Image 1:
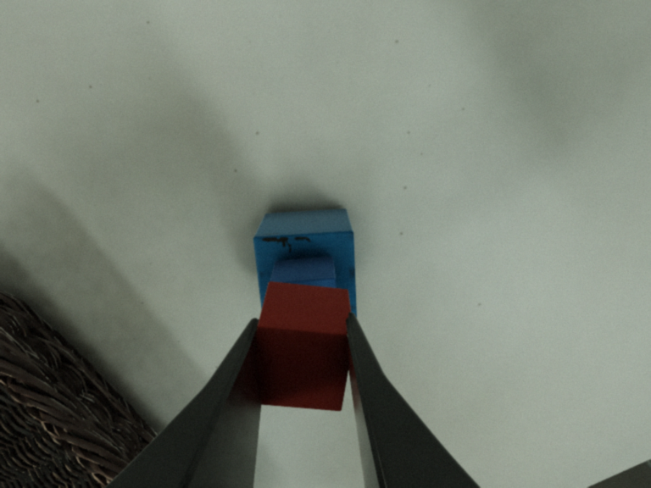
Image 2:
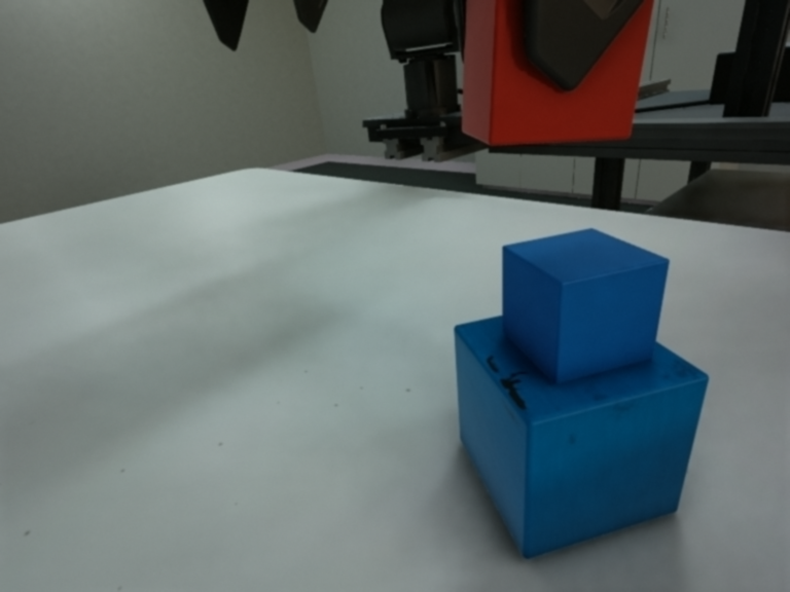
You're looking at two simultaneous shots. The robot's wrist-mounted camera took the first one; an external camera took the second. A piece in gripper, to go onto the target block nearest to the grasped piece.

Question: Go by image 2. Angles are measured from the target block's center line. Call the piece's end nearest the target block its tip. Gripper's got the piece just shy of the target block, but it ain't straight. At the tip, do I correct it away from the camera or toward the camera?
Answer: Away

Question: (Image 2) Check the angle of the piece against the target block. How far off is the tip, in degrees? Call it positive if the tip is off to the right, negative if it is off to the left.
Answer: -4°

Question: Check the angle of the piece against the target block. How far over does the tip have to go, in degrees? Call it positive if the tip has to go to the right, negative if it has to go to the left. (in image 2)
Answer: +4°

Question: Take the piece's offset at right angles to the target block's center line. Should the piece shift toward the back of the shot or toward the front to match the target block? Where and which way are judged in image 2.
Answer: Toward the back

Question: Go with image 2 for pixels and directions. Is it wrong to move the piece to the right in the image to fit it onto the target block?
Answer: No

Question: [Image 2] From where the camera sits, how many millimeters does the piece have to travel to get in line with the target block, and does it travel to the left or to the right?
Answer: 11.2 mm, to the right
